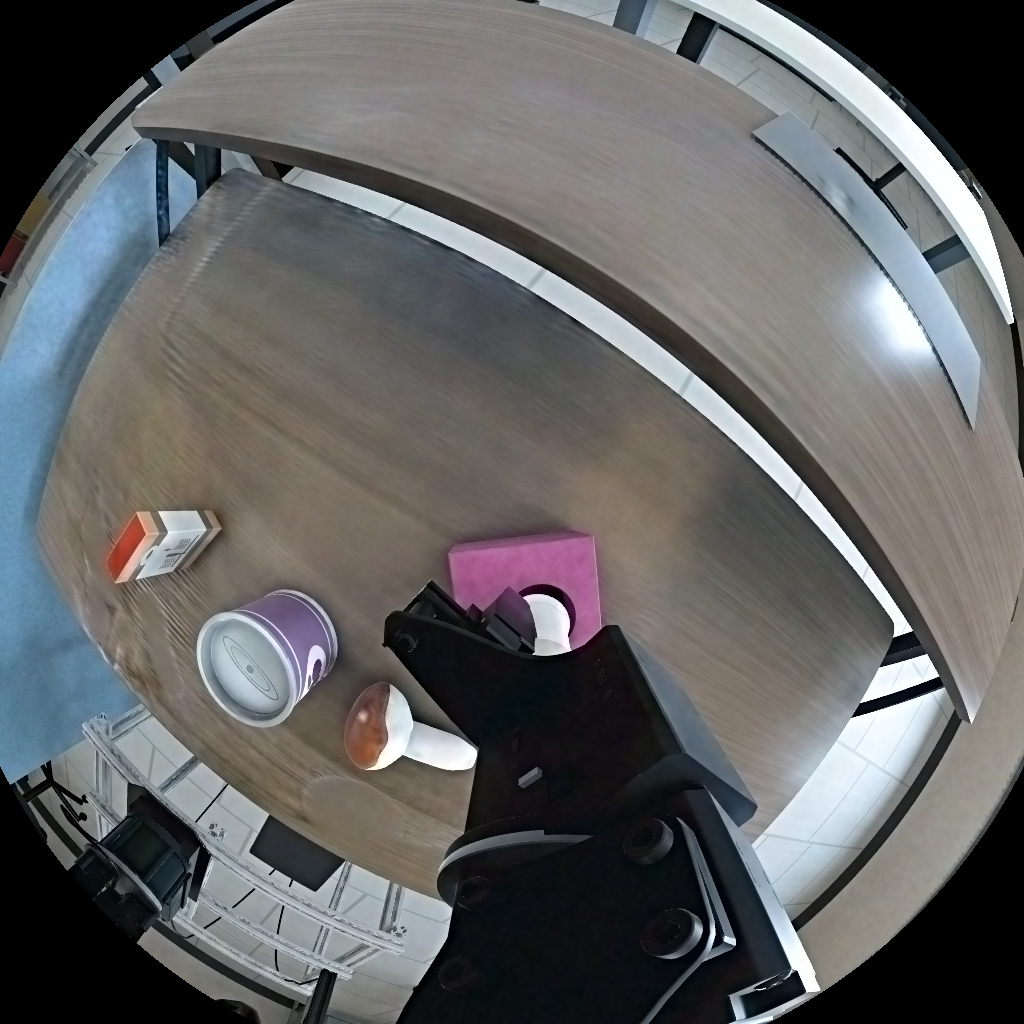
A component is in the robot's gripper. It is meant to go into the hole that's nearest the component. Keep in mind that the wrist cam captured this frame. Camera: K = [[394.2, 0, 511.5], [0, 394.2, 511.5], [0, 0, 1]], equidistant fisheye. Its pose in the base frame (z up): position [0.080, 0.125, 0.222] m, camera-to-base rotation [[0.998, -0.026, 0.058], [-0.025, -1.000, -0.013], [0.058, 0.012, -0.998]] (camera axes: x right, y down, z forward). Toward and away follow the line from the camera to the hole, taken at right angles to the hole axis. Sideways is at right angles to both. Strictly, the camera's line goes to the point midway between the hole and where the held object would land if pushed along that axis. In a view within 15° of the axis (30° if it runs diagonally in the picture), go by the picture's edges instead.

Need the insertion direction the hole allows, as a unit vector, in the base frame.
[0.00, 0.00, -1.00]
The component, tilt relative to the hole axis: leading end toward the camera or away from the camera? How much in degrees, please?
Toward, 2°
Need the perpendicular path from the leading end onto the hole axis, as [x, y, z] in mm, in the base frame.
[2.1, 1.8, 0.0]
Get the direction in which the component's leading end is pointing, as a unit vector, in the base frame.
[0.12, 0.09, -0.99]
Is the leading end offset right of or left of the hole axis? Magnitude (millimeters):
Left, 2.6 mm
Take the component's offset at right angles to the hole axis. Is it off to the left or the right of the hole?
left
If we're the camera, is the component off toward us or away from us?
away from us
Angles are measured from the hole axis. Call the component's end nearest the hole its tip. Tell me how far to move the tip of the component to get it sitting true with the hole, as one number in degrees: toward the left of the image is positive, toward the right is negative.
8°
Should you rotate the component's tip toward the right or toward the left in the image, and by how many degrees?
Toward the left, 8°
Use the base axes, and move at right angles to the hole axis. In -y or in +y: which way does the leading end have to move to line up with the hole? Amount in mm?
+y, 1.8 mm
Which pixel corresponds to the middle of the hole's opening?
(541, 618)
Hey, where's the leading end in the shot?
(537, 624)
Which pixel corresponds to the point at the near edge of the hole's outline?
(527, 587)
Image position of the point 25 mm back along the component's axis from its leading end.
(537, 647)
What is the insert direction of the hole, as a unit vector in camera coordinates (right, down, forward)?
[-0.06, -0.01, 1.00]
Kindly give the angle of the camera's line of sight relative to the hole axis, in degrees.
18°
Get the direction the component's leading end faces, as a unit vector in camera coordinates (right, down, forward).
[0.06, -0.11, 0.99]
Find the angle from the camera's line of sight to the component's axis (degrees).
22°
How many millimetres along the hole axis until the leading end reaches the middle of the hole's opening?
2.5 mm
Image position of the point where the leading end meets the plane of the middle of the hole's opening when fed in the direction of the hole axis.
(536, 622)
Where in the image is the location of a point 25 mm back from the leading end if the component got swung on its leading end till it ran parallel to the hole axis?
(544, 642)
